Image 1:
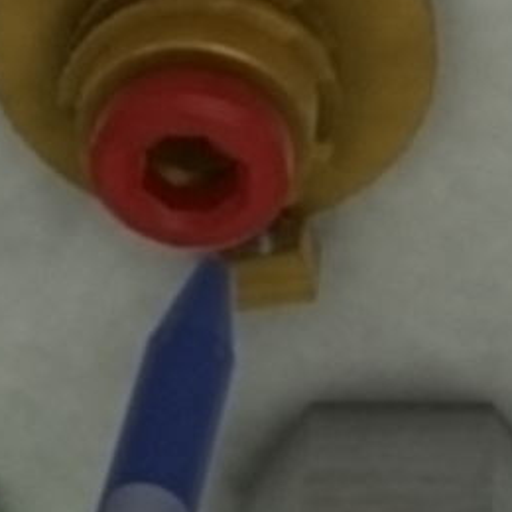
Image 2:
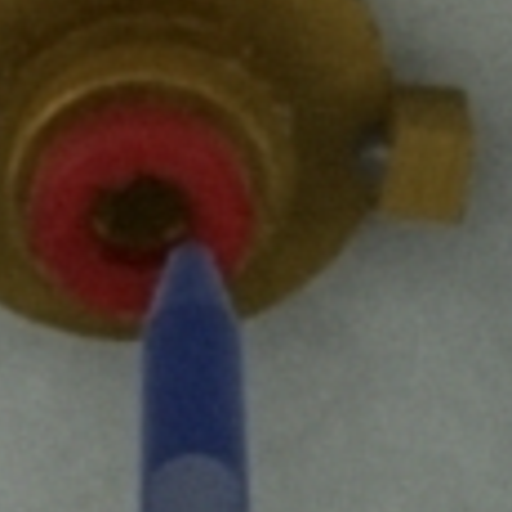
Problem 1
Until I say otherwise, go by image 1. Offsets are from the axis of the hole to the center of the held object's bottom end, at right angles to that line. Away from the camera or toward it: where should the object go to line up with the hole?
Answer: Toward it
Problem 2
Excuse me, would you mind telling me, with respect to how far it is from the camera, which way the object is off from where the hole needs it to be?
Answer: Too far from the camera
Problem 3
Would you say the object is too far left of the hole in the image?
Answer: No
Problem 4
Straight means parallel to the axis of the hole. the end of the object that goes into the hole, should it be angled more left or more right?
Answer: left
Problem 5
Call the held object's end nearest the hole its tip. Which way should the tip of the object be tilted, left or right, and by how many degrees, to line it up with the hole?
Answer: Left, 5.0 degrees
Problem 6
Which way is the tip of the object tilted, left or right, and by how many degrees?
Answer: Right, 5.0 degrees
